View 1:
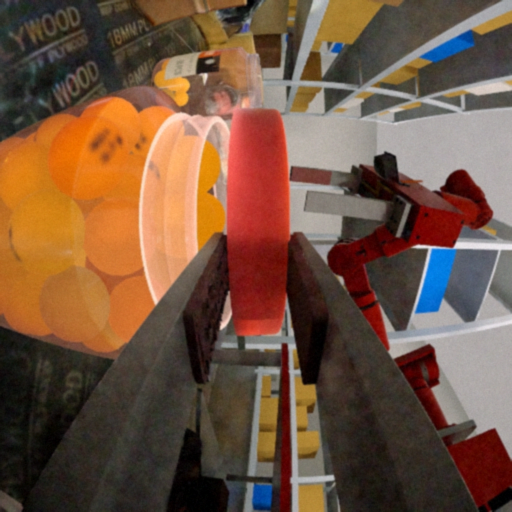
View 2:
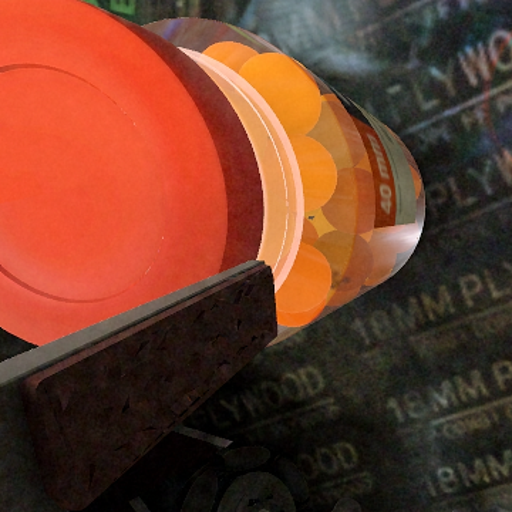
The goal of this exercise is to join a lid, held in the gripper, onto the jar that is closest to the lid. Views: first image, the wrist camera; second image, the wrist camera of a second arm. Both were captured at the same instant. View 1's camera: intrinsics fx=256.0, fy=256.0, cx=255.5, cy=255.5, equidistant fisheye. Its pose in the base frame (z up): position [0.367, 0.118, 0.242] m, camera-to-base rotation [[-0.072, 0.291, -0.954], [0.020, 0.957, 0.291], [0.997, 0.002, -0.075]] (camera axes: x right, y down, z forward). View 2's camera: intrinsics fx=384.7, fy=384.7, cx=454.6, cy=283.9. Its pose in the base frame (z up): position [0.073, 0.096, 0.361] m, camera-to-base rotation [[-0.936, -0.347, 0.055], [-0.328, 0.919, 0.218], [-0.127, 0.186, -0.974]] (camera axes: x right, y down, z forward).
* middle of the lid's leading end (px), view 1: (239, 221)
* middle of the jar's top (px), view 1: (226, 222)
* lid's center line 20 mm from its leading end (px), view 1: (274, 221)
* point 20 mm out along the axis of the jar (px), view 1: (260, 222)
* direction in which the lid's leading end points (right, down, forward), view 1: [-1.00, 0.00, 0.00]
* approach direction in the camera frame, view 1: [-1.00, 0.00, 0.07]
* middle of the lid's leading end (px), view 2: (110, 192)
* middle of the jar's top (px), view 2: (133, 196)
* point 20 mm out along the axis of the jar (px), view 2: (82, 194)
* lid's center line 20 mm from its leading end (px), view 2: (57, 191)
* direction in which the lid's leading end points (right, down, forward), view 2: [0.06, -0.23, 0.97]
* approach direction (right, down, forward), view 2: [0.13, -0.19, 0.97]
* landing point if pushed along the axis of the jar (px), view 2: (128, 192)
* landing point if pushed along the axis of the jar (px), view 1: (225, 222)

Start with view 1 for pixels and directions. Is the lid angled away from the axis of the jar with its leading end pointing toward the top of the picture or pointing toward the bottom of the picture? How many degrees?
0°

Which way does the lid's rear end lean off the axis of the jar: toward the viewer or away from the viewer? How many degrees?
away, 4°

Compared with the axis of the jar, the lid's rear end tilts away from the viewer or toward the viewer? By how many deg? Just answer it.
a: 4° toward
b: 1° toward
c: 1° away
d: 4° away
d

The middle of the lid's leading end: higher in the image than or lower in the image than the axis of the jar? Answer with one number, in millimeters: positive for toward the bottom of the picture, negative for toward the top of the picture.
-0.4

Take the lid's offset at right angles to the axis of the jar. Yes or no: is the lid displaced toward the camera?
Yes

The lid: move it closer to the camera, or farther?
Farther
